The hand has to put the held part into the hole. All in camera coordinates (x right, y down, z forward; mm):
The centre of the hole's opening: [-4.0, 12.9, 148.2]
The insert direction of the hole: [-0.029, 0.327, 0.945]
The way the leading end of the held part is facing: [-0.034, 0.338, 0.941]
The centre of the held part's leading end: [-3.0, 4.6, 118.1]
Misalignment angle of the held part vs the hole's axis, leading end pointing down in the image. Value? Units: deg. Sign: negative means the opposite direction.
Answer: 1

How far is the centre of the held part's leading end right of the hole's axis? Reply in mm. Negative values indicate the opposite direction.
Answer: 0.2

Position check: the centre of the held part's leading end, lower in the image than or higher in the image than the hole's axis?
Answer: Lower
